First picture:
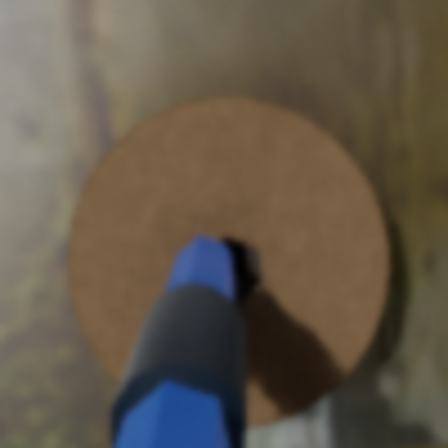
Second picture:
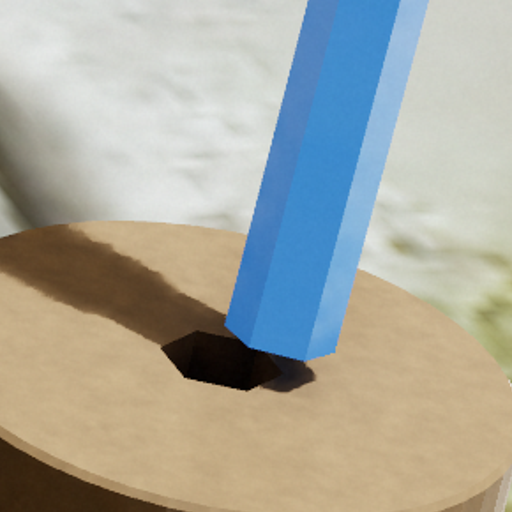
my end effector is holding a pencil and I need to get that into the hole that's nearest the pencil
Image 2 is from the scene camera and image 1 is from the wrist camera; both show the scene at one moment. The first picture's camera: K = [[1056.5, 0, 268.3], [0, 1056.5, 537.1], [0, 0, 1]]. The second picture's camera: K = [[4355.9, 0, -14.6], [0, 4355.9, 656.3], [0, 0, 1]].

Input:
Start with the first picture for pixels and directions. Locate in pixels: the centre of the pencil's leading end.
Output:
(205,265)

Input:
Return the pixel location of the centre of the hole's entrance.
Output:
(231,270)

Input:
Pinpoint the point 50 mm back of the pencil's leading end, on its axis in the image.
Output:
(192,344)

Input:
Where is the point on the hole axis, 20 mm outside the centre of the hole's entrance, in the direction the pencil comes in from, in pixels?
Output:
(241,278)

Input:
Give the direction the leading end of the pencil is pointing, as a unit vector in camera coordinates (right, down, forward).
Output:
[-0.03, -0.41, 0.91]

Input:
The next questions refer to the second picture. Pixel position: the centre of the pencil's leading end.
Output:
(279,339)

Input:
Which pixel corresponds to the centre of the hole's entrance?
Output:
(221,360)

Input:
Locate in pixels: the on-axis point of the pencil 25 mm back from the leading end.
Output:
(354,53)

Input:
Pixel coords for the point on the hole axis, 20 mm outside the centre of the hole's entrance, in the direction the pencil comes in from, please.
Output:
(268,143)

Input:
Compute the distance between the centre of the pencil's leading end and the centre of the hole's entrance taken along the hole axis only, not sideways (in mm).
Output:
2.8 mm

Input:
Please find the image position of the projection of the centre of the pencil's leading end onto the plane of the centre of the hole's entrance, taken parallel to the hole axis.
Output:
(272,368)

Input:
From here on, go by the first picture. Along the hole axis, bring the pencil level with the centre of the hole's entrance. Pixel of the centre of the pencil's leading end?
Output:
(204,264)

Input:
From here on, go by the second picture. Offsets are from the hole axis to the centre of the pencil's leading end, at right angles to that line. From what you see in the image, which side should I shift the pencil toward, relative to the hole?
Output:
The left

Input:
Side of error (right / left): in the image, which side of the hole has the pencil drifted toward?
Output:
Right

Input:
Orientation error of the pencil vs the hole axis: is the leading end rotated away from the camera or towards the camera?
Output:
towards

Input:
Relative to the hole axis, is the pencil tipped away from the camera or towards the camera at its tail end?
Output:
away

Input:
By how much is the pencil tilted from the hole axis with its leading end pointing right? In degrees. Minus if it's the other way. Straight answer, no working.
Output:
-2

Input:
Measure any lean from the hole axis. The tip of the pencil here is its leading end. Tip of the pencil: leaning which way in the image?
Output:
Left
